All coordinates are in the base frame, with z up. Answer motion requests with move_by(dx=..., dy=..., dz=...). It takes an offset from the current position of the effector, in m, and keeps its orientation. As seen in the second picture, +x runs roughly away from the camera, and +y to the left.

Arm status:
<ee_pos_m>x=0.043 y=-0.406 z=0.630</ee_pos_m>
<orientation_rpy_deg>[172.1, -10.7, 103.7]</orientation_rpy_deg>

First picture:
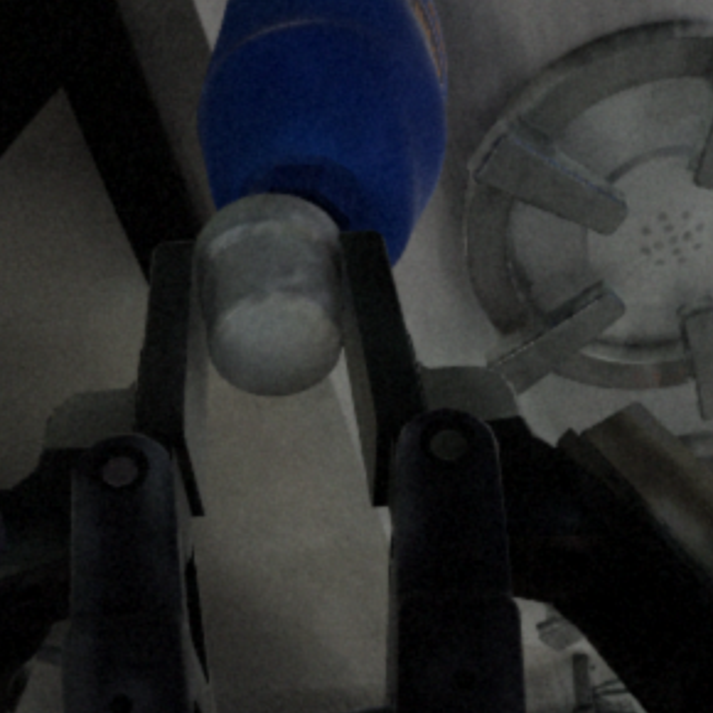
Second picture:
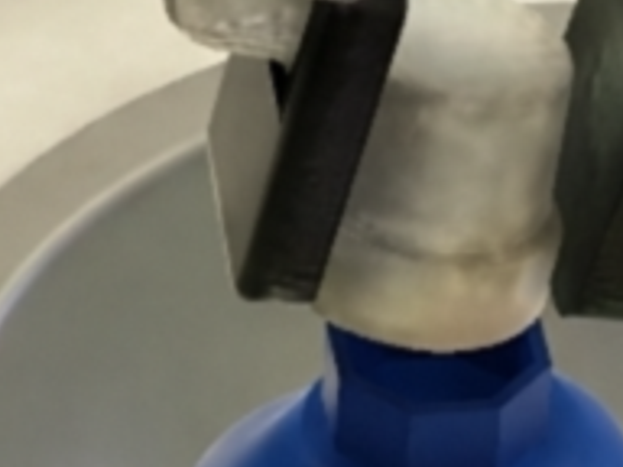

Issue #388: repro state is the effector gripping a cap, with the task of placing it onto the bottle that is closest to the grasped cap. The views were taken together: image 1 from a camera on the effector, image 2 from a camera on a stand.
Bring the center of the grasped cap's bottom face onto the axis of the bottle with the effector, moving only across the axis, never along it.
move_by(dx=0.000, dy=-0.003, dz=0.000)

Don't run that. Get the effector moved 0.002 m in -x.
move_by(dx=-0.002, dy=0.000, dz=0.000)

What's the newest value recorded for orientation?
[172.1, -10.7, 103.7]
